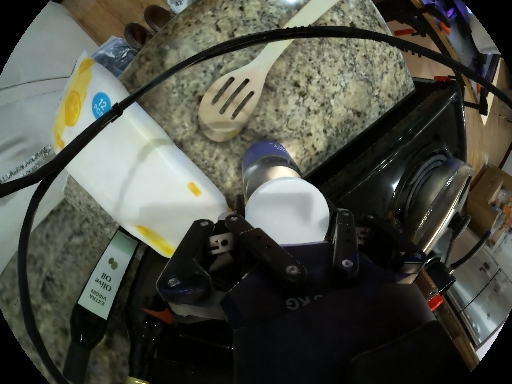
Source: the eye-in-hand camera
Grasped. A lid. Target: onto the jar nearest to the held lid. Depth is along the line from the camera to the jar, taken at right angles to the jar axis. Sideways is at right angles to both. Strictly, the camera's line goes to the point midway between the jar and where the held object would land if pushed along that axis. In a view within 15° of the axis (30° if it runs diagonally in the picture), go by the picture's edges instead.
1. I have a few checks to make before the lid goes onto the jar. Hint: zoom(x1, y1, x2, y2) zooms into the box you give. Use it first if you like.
zoom(200, 130, 350, 280)
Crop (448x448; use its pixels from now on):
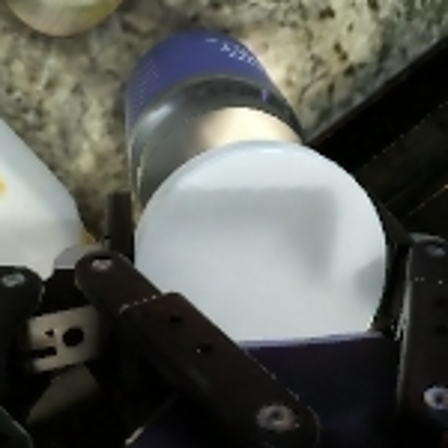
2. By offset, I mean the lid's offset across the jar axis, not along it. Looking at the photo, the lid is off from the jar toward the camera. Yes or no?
Yes
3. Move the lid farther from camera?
Yes
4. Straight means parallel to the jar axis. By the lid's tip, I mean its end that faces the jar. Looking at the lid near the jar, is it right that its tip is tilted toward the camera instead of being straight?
No
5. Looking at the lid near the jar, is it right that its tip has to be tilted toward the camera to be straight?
Yes
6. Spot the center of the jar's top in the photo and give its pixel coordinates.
(228, 190)
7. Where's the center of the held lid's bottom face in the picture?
(256, 266)
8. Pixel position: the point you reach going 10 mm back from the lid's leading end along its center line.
(265, 279)
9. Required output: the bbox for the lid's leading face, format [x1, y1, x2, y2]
[130, 139, 373, 378]
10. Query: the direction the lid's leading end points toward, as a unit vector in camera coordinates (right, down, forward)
[-0.07, -0.18, 0.98]
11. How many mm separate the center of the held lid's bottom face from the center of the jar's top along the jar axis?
45.1 mm
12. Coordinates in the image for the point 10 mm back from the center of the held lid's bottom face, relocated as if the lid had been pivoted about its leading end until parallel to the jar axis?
(265, 291)
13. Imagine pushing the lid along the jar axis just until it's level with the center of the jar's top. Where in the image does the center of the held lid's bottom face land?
(224, 180)
